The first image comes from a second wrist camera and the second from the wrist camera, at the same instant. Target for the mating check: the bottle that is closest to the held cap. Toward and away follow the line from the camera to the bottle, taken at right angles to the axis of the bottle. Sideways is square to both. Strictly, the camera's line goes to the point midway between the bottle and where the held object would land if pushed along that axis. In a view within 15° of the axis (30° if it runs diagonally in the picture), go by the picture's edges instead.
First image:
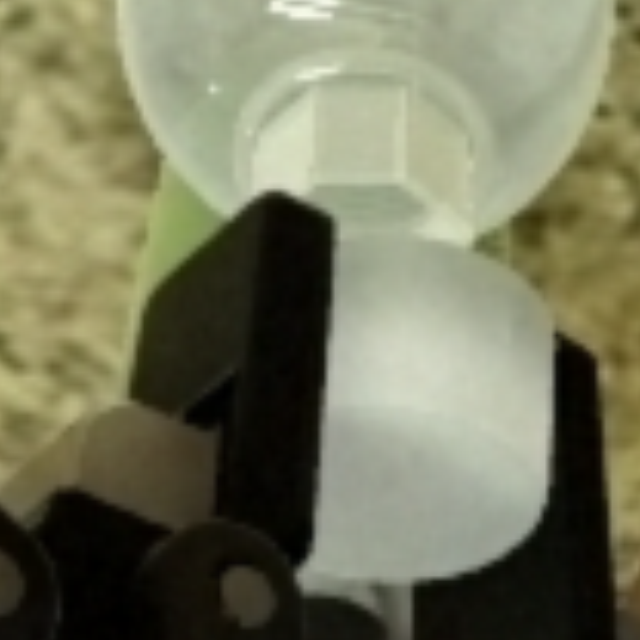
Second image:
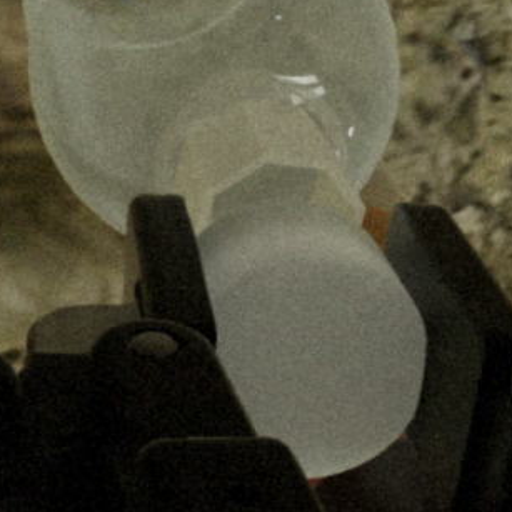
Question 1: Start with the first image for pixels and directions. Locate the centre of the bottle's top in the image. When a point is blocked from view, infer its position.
(360, 261)
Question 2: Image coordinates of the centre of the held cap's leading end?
(400, 333)
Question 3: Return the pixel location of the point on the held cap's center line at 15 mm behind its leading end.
(388, 468)
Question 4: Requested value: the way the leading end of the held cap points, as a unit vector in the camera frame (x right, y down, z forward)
[-0.02, -0.74, 0.68]
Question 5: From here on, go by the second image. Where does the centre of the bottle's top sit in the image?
(278, 230)
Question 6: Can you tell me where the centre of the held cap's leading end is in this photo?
(278, 307)
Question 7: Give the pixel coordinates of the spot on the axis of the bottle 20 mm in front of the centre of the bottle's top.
(315, 316)
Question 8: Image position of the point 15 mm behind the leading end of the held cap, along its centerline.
(301, 359)
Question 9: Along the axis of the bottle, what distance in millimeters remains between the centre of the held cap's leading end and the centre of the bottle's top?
12.6 mm
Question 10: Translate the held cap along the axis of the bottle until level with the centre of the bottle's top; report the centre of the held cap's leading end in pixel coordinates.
(257, 253)
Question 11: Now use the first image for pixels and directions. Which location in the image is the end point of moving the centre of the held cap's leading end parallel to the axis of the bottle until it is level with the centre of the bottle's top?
(401, 249)
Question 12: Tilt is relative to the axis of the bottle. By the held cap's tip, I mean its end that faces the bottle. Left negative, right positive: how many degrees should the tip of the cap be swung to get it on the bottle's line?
-3°
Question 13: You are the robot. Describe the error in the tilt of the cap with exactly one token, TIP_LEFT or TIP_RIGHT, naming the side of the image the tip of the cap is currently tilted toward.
TIP_RIGHT
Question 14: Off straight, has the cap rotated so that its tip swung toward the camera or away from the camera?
Toward the camera
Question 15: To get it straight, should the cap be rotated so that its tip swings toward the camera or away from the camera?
Away from the camera
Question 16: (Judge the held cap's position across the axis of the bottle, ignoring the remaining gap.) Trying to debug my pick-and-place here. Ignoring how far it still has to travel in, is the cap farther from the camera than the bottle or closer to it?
Closer
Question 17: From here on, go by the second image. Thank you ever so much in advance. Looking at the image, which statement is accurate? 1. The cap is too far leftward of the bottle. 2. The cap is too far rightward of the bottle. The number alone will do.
1
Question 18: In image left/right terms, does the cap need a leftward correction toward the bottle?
No
